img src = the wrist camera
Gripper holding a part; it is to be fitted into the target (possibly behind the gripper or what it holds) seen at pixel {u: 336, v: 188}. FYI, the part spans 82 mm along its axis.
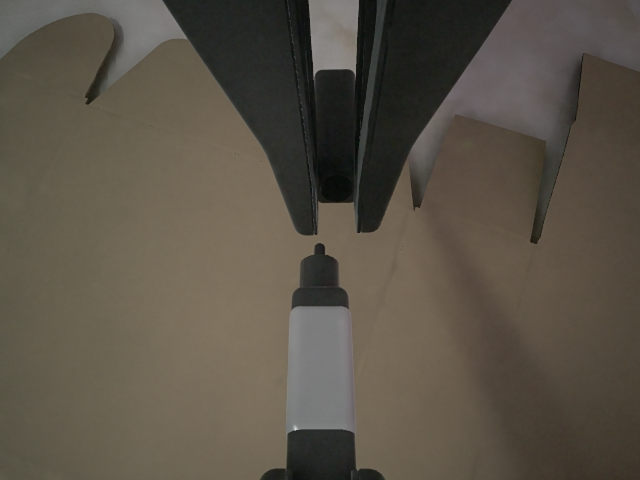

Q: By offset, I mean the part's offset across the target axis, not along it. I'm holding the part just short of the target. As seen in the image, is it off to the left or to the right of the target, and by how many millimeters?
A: To the left, 4.6 mm
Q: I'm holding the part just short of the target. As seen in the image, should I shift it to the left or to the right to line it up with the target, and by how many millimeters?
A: To the right, 4.6 mm
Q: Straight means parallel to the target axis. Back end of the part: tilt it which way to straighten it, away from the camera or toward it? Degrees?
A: Away from the camera, 7°
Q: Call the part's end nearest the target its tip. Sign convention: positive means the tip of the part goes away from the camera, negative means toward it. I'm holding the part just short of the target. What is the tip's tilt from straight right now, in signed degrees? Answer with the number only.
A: 7
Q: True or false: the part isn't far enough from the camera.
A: True
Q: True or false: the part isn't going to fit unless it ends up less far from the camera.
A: False
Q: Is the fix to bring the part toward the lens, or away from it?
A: Away from the lens, 3.7 mm.
